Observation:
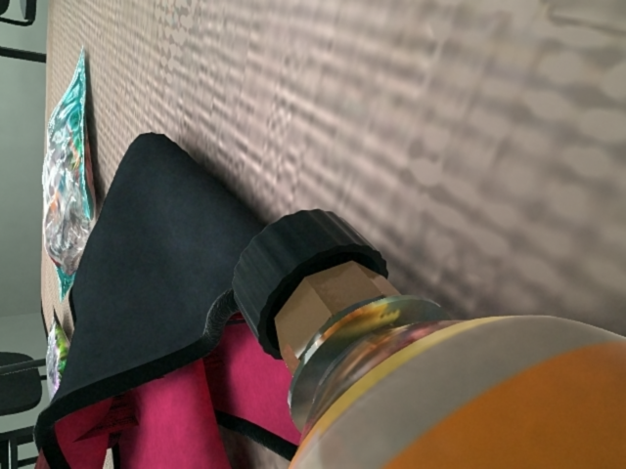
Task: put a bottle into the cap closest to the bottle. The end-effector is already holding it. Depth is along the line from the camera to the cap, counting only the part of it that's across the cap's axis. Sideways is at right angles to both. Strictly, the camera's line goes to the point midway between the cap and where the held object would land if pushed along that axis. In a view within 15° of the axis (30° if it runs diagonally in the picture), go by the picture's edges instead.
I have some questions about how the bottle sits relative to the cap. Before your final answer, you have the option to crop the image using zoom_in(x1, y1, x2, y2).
zoom_in(170, 119, 520, 469)
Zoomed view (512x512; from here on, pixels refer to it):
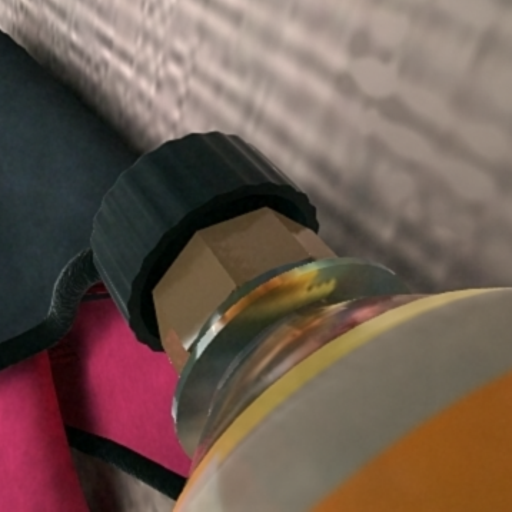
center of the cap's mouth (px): (228, 273)
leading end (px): (238, 287)
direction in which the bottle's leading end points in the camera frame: [-0.41, -0.48, 0.78]
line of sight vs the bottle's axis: 48°
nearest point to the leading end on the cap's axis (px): (238, 285)
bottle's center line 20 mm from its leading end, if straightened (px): (324, 397)
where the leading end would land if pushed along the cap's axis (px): (228, 274)
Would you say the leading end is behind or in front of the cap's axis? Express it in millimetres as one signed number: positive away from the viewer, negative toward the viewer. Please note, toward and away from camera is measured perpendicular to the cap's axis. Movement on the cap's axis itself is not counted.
0
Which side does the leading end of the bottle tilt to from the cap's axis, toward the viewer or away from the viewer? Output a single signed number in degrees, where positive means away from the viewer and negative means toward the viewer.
8
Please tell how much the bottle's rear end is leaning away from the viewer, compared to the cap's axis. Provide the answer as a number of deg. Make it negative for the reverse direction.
-8
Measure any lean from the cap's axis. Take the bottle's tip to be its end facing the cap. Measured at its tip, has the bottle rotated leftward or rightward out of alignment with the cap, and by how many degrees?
Rightward, 2°
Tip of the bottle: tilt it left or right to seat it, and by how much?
Left by 2°
